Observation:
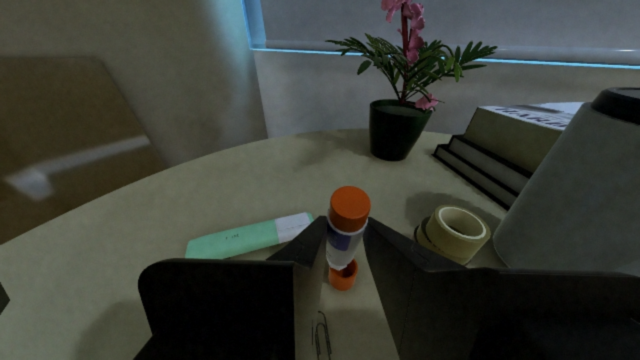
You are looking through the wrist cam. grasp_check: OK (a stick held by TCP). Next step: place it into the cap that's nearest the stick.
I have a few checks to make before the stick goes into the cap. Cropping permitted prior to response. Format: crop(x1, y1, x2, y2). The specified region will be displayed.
crop(290, 190, 400, 300)
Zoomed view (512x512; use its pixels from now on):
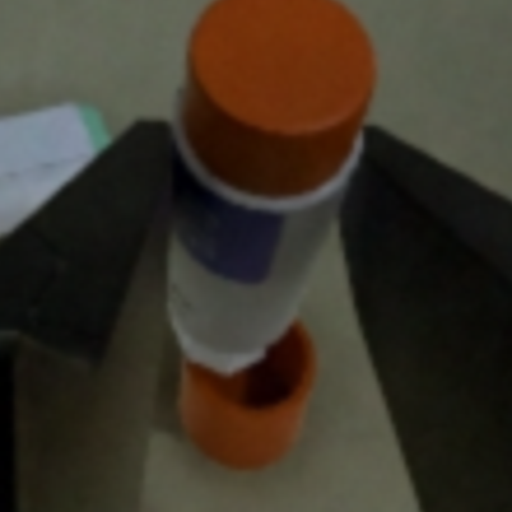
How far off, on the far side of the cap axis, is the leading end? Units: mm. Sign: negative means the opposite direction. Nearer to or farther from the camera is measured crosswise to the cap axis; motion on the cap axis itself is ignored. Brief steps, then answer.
Leading end at [222, 319], cap at [249, 352]
Gap along the axis ≈ 3.9 mm
Pushed straight in, it lands at [220, 332]
Its miss has a component of 12.4 px farther from the camera
Scale that way ≈ 5.67 px/mm
Offset = 12.4 / 5.67 = 2.2 mm
=> +2.2
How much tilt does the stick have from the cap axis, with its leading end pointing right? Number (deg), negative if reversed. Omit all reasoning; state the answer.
-2
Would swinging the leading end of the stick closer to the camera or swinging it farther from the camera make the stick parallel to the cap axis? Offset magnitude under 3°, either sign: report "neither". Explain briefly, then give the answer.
Leading end at [222, 319]
50 mm back along its center line: [253, 182]
If it were straight, that would be at [253, 107]
The difference has a component of 66.6 px closer to the camera
At about 6.05 px/mm, that's 66.6 / 6.05 = 11.0 mm
Its top leans asin(11.0 / 50) = 13° that way, so its leading end points farther from the camera
=> closer
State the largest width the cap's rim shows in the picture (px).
117 px
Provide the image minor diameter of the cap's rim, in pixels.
103 px
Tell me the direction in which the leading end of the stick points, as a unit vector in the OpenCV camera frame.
[0.00, 0.65, 0.76]
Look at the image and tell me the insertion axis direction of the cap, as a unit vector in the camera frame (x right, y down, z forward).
[-0.02, 0.80, 0.60]
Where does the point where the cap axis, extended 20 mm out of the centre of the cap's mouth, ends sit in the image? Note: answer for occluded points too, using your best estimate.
[262, 281]
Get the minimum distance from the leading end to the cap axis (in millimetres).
5.6 mm
